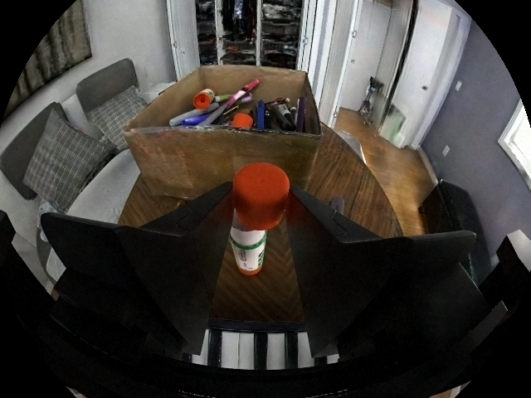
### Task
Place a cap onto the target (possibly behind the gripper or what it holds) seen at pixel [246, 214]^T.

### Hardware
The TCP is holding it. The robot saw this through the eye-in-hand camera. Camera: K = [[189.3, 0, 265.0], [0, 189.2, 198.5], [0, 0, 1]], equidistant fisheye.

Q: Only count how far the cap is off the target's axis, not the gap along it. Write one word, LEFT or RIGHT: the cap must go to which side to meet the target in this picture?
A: LEFT

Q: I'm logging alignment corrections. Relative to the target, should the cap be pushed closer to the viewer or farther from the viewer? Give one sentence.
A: It should be pushed farther from the viewer.

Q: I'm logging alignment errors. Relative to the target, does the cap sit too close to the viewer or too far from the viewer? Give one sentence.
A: It sits too close to the viewer.
